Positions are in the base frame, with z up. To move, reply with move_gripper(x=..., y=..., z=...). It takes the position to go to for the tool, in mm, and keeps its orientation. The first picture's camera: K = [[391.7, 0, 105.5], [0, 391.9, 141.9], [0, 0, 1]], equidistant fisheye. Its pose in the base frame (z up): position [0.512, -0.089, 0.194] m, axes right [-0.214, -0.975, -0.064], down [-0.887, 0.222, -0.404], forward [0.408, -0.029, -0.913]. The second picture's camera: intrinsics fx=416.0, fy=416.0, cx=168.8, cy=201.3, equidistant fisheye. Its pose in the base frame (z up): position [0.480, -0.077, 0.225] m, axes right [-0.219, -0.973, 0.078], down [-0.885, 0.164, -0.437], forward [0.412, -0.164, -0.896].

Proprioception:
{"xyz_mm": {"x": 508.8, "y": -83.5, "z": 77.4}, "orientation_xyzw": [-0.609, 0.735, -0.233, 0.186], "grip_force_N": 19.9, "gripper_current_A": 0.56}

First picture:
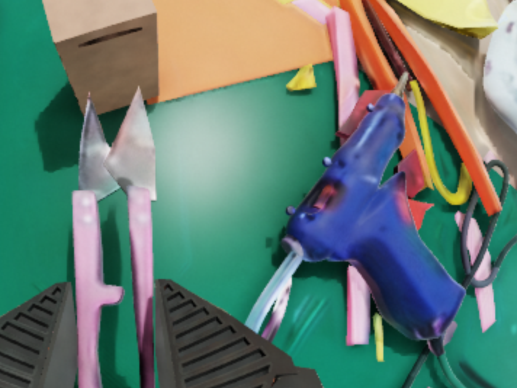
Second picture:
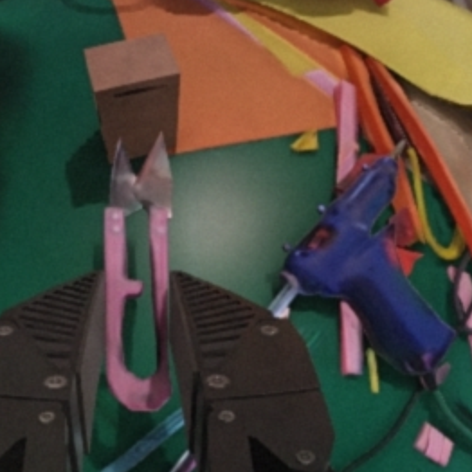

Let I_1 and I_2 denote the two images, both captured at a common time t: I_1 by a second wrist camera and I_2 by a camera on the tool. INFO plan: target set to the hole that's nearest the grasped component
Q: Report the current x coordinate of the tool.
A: 508.8
